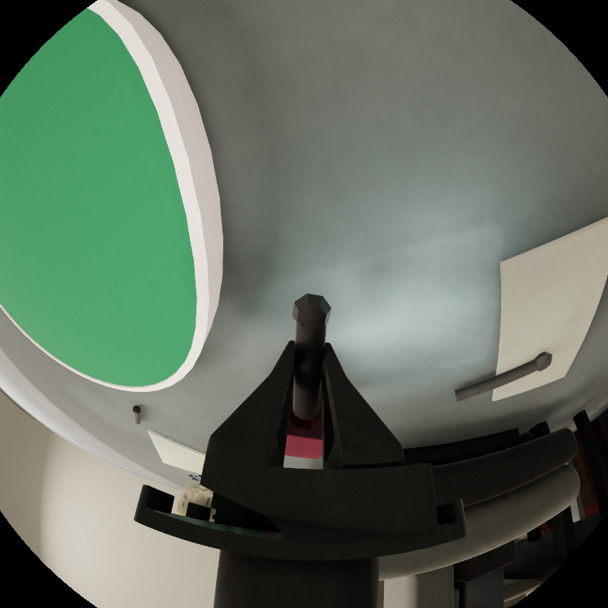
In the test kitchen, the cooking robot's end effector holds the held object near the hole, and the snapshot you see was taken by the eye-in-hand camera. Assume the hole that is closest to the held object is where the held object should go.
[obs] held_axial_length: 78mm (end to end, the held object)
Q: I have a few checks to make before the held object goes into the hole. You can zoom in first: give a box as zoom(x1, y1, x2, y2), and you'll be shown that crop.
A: zoom(230, 300, 380, 450)
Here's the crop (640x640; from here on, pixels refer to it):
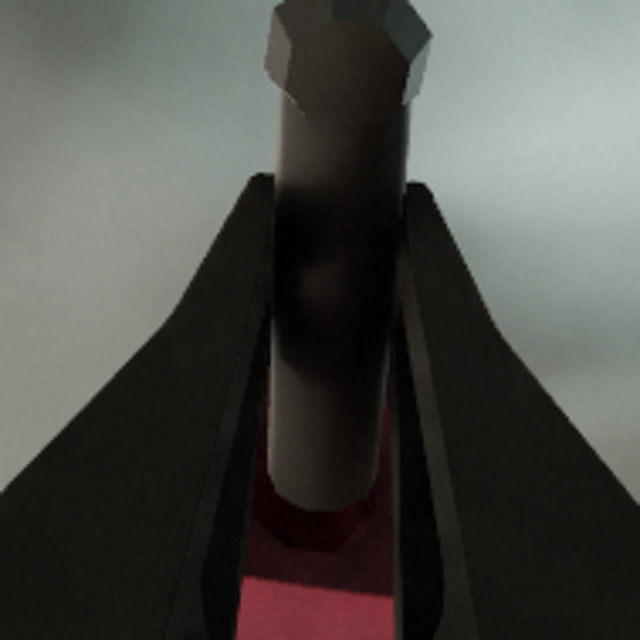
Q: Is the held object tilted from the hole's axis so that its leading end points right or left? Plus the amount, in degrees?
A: 12.2° right
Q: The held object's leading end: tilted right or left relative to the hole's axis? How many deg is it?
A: 12.2° right
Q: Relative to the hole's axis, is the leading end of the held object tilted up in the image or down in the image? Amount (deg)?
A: 19.6° down
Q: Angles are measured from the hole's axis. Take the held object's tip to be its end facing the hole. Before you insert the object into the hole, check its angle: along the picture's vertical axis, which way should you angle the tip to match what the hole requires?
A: Up
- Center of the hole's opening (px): x=312, y=493
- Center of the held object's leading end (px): x=322, y=473
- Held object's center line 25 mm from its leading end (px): x=332, y=345
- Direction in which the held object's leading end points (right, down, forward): [-0.05, 0.93, 0.37]
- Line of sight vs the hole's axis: 28.0°
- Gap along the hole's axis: 8.4 mm
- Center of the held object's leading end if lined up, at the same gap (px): x=328, y=472
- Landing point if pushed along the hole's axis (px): x=307, y=494
